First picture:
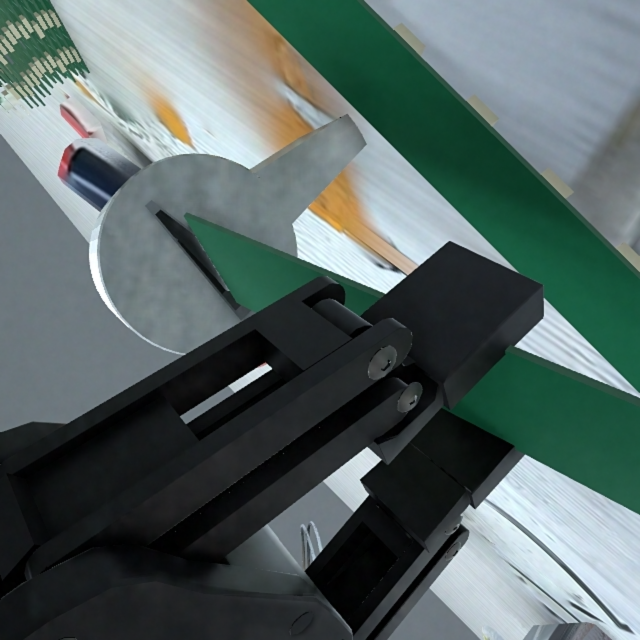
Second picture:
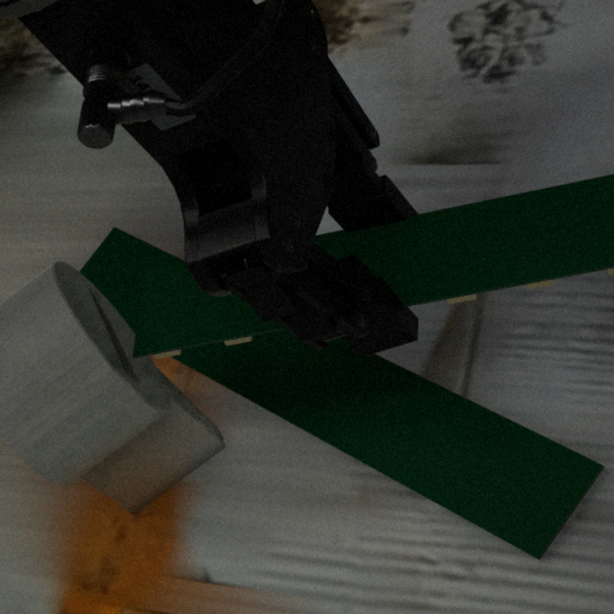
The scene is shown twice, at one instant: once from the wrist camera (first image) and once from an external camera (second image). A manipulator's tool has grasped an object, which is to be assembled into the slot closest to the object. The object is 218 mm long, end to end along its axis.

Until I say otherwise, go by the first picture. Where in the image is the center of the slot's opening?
[205, 256]

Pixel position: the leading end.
[215, 258]

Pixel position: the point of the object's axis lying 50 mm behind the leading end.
[369, 330]

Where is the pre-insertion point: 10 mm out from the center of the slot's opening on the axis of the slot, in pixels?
[215, 256]

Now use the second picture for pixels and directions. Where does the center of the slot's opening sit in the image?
[113, 335]

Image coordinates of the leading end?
[140, 315]

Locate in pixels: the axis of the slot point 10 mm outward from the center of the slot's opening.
[140, 314]

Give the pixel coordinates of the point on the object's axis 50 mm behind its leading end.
[300, 284]

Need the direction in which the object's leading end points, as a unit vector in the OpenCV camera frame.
[-0.92, 0.18, 0.35]

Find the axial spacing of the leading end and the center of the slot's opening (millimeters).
9.9 mm

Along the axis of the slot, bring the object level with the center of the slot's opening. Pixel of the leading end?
[113, 336]

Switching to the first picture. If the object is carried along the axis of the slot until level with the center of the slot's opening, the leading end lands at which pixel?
[206, 258]

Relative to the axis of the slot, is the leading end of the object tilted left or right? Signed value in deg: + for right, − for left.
-23

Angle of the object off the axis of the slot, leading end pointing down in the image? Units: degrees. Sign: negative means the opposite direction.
-17

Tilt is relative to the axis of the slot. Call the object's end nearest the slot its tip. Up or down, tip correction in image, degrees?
Down 17°
